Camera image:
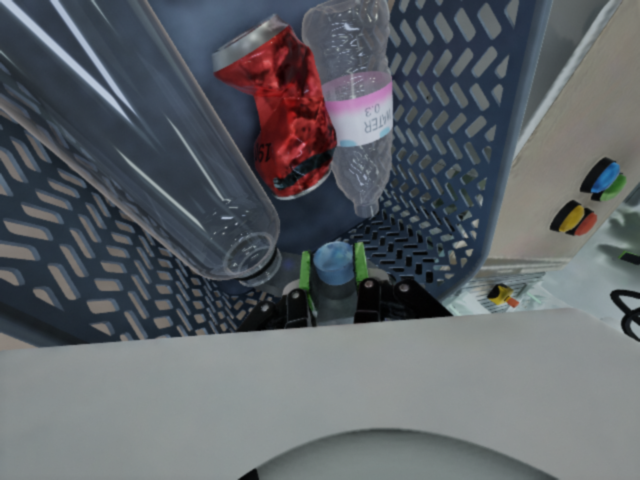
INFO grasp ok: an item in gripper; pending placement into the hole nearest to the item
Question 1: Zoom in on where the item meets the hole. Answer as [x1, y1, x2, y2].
[300, 240, 410, 350]
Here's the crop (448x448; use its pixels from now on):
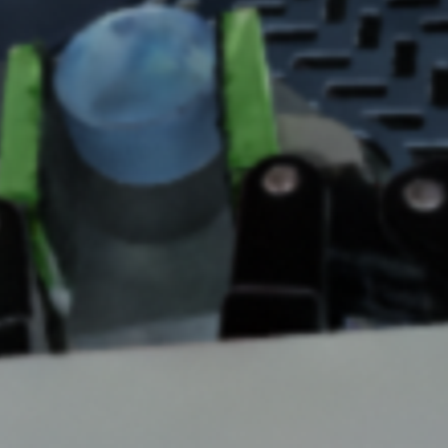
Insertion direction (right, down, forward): [0.22, 0.72, 0.66]
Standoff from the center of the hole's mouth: 21.1 mm
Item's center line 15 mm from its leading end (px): (139, 69)
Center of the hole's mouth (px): (155, 170)
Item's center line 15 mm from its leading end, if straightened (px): (139, 70)
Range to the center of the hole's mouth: 21.8 cm
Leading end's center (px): (154, 125)
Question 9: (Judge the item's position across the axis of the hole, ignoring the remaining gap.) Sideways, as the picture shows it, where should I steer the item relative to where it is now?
Further left
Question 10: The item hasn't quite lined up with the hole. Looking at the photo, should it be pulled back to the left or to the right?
It should be pulled back to the left.
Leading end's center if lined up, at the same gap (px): (135, 102)
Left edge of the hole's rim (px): (72, 193)
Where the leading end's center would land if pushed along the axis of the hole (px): (173, 193)
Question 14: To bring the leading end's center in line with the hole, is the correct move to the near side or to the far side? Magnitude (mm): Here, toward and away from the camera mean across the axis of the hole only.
Far side, 6.7 mm
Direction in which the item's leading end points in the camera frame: [0.23, 0.73, 0.64]
